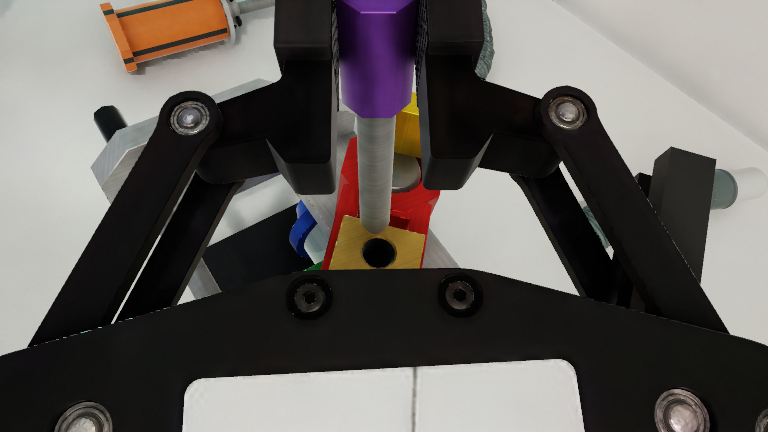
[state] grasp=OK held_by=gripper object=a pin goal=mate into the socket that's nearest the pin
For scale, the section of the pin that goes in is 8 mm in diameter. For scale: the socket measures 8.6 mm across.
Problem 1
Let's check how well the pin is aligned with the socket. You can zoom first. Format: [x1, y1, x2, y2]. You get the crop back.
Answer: [300, 160, 430, 290]
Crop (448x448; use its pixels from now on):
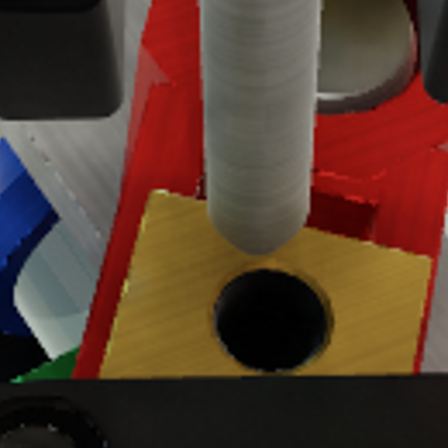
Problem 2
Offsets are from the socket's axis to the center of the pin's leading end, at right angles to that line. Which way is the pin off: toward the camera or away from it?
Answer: Away from the camera, 5 mm.
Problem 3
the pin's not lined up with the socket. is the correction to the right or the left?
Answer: to the right
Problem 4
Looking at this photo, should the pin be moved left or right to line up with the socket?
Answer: It should be moved right.
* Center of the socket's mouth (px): (270, 318)
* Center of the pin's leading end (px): (257, 228)
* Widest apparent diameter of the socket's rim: 110 px
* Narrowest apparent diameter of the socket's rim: 98 px
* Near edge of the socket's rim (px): (256, 367)
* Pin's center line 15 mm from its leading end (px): (258, 128)
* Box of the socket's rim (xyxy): [215, 269, 325, 369]
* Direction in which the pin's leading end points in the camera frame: [-0.02, 0.51, 0.86]
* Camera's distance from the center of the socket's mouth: 14.8 cm
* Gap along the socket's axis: 4 mm
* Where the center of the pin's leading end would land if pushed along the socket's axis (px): (251, 250)
